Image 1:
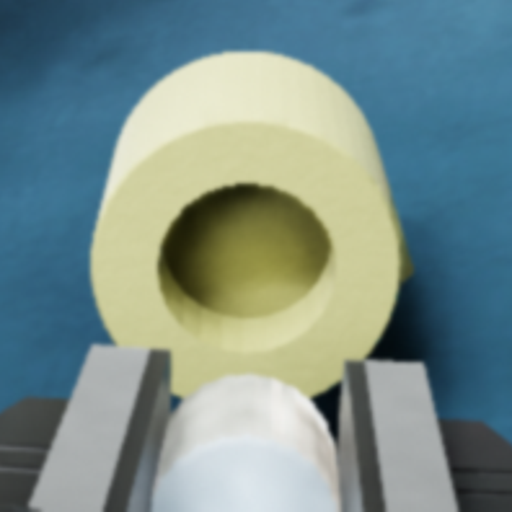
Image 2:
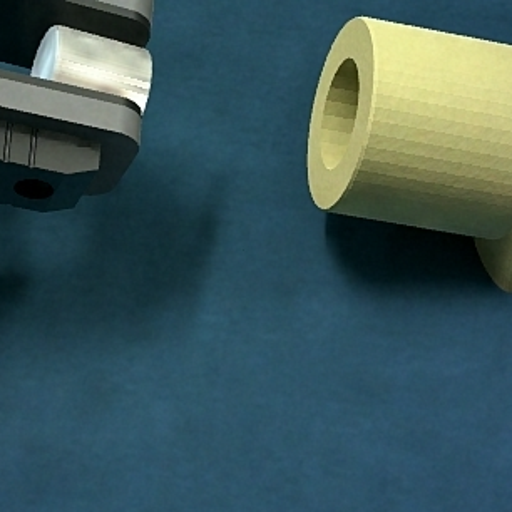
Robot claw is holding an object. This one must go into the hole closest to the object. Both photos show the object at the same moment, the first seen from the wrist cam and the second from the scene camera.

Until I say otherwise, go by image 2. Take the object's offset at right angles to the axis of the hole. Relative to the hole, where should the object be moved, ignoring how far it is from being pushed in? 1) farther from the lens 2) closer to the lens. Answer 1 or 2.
2
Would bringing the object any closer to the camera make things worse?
No
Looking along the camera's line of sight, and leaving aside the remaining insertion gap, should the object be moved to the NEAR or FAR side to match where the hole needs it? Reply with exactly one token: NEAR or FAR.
NEAR
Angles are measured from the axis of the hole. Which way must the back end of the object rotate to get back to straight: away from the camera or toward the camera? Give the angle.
Away from the camera, 5°
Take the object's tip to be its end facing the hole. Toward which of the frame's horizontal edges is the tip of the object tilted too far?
Toward the bottom edge
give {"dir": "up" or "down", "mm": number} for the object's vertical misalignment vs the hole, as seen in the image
{"dir": "down", "mm": 3.1}
